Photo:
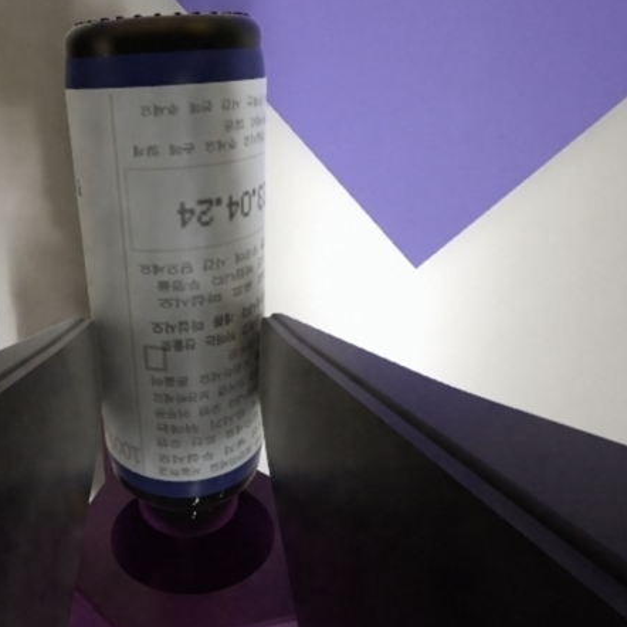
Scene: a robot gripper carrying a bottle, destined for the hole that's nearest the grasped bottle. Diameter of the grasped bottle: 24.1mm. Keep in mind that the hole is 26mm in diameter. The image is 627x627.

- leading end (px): [188, 497]
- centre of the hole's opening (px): [192, 528]
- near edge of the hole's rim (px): [196, 594]
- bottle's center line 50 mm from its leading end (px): [171, 193]
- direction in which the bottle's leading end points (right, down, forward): [0.05, 0.93, 0.36]
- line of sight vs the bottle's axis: 47°
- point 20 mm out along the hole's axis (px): [184, 415]
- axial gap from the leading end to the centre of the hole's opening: 4.0 mm
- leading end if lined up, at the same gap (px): [190, 507]
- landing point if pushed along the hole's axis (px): [189, 518]
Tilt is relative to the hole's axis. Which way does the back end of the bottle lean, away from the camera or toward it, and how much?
Toward the camera, 6 degrees.
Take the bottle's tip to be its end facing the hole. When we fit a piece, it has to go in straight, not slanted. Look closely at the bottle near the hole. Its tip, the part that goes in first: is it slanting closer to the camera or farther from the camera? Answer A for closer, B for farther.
B
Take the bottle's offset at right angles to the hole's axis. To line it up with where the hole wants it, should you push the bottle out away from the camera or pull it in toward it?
Pull in
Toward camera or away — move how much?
2.3 mm toward the camera.
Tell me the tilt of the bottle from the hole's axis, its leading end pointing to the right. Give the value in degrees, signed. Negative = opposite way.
-1
